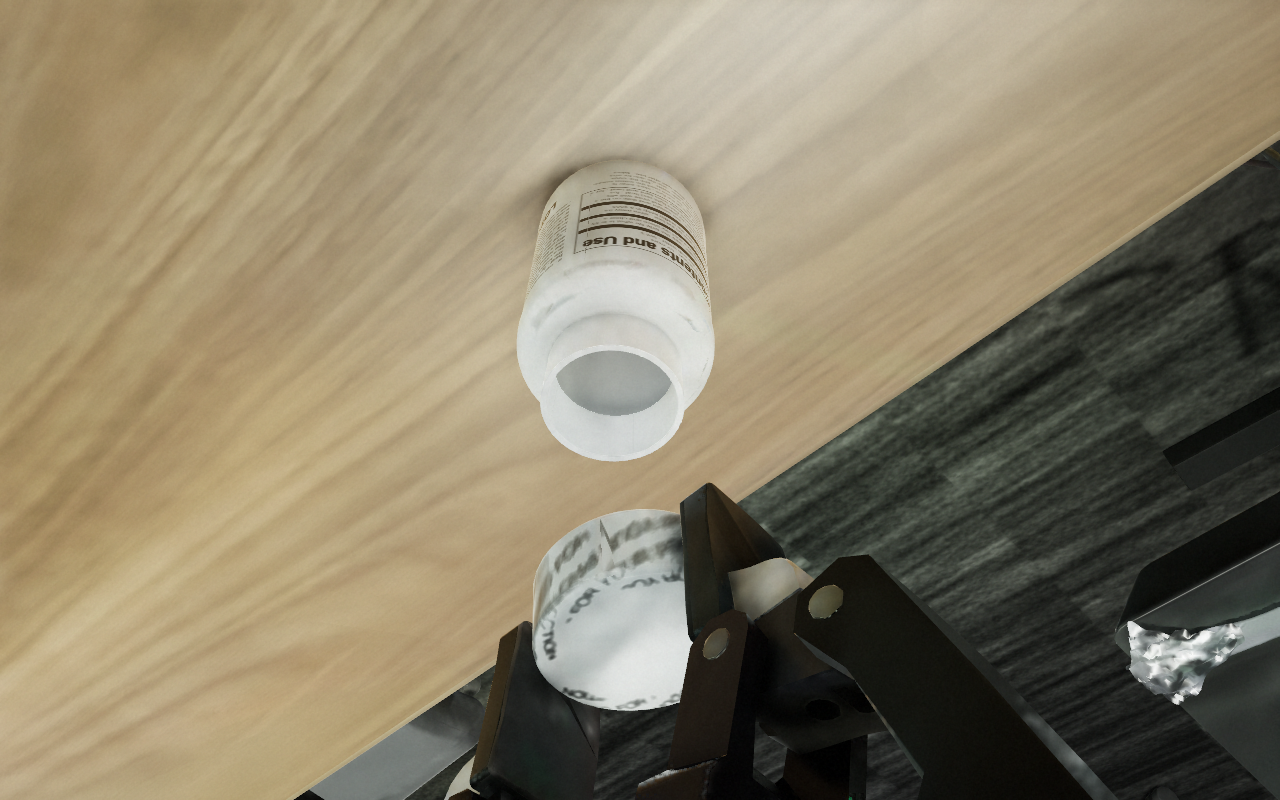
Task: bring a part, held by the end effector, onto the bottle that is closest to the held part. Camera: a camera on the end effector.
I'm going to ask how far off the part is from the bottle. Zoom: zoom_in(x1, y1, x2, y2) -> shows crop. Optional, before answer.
zoom_in(360, 190, 860, 690)
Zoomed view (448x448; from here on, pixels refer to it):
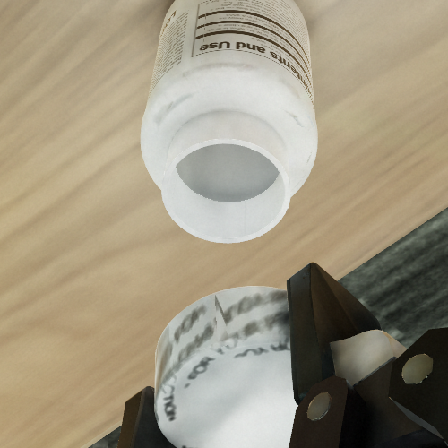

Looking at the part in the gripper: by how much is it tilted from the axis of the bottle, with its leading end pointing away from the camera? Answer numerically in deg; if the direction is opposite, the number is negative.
-0.1

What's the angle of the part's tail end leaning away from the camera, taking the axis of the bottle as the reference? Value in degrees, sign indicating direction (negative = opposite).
+0.1

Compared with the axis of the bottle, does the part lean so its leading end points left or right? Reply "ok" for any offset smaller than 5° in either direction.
left

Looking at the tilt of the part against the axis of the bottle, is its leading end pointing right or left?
left

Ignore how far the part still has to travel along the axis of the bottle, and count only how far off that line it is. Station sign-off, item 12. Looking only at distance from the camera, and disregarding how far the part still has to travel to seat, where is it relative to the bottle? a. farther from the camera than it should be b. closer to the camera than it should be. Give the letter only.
a

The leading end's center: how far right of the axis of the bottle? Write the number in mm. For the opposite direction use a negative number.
+5.8

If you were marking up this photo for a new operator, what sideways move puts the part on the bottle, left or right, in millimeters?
Left, 5.8 mm

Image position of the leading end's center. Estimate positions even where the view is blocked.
[246, 348]

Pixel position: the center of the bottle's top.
[226, 193]

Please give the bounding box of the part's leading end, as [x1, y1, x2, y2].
[155, 281, 334, 407]

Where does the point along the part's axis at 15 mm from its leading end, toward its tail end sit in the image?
[253, 402]

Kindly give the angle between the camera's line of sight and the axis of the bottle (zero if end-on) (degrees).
36.4°

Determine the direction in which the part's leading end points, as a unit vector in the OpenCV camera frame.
[-0.10, -0.59, 0.80]

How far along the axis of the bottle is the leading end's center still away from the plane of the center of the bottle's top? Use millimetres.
36.0 mm

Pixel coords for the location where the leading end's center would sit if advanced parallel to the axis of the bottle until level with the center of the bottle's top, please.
[248, 242]
